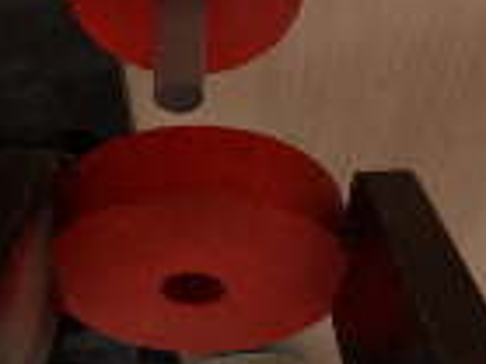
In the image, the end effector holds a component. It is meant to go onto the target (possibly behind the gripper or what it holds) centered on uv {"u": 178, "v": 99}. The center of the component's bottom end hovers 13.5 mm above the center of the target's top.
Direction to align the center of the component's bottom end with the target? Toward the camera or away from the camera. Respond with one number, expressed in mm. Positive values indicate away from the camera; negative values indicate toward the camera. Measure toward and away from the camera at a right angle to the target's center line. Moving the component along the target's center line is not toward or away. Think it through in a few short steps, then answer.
Leading end at [198, 222], target at [178, 99]
Gap along the axis ≈ 13.5 mm
Pushed straight on, it lands at [199, 140]
Its miss has a component of 40.9 px away from the camera
Scale that way ≈ 4.69 px/mm
Offset = 40.9 / 4.69 = 8.7 mm
Final answer: -8.7
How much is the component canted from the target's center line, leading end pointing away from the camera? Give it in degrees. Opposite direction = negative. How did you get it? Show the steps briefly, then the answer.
Leading end at [198, 222]
10 mm back along its center line: [197, 289]
If it were straight, that would be at [198, 292]
The difference has a component of 3.2 px toward the camera
At about 3.46 px/mm, that's 3.2 / 3.46 = 0.9 mm
Its tail end leans asin(0.9 / 10) = 5° that way, so its leading end points away from the camera
Final answer: 5
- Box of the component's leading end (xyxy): [54, 122, 343, 293]
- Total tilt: 5°
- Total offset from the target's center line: 9.2 mm
